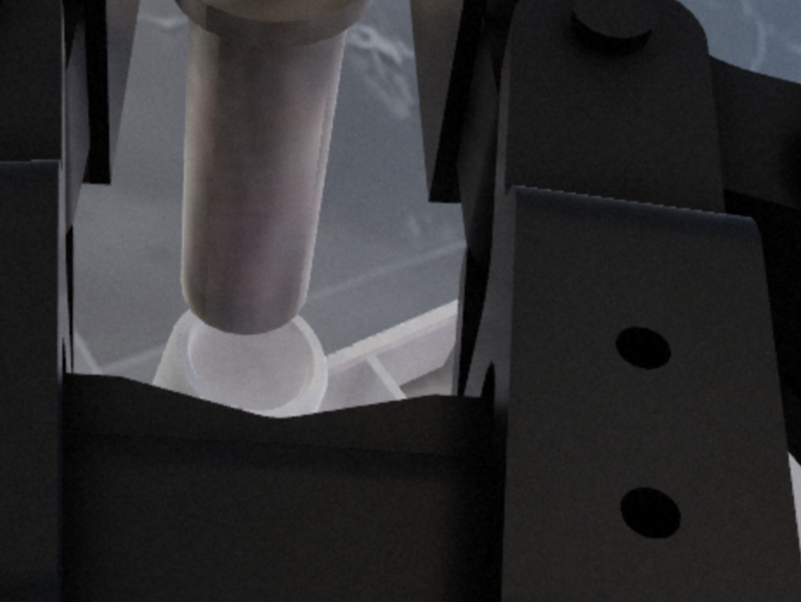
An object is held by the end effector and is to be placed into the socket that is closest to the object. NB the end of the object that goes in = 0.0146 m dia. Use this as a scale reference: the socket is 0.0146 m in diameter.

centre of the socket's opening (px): [251, 354]
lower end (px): [243, 294]
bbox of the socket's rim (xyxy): [189, 304, 311, 407]
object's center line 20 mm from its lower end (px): [256, 185]
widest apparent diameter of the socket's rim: 125 px
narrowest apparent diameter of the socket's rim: 99 px
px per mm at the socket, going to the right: 8.2
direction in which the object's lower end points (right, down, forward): [-0.05, 0.65, 0.76]
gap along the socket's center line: 13 mm
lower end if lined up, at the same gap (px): [277, 291]
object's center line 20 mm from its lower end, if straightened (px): [287, 181]
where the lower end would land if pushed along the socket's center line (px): [218, 357]
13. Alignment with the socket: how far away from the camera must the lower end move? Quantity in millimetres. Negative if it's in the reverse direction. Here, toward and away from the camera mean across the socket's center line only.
2
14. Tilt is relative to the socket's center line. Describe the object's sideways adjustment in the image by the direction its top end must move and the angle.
Right, 8°
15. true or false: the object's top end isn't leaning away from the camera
true
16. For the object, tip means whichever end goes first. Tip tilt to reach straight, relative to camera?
6° toward the camera.
